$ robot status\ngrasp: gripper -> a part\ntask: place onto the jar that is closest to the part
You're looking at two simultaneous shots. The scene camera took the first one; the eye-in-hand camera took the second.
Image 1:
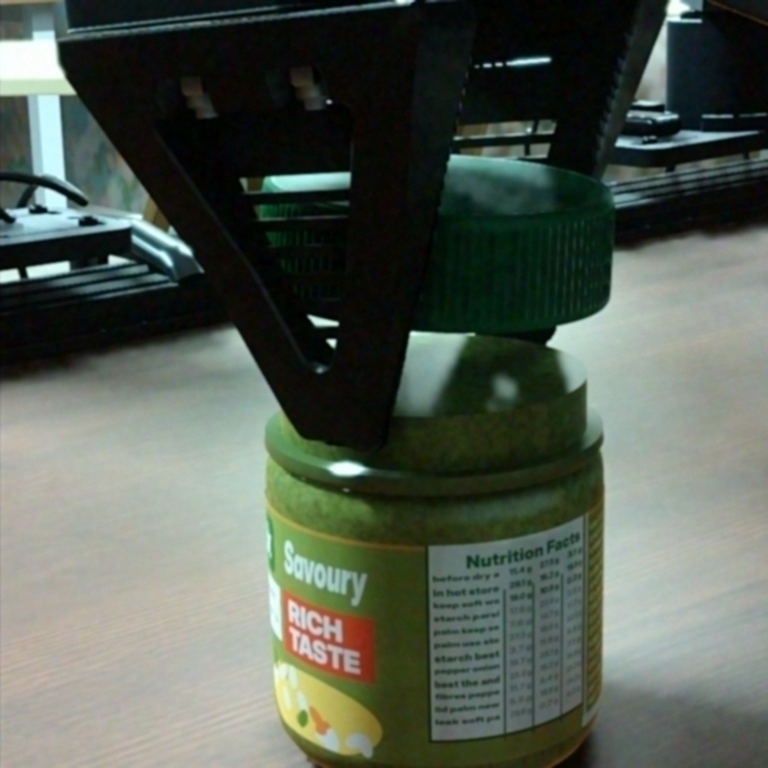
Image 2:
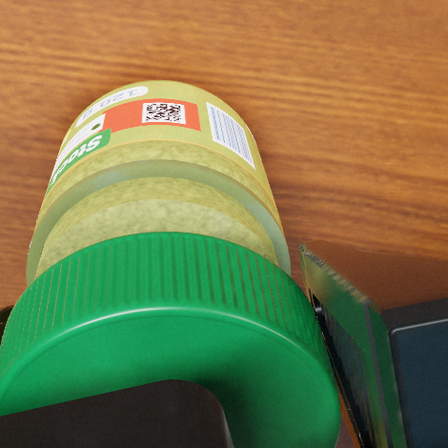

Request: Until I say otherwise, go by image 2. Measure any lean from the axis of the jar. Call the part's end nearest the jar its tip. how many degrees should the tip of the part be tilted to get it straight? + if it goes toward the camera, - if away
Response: -4°
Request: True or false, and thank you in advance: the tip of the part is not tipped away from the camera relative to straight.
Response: True
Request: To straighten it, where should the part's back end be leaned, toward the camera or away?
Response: It should be leaned toward the camera.
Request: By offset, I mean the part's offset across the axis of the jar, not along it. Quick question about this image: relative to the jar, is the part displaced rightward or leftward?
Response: It's displaced rightward.
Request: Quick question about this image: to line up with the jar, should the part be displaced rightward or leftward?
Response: It should be displaced leftward.
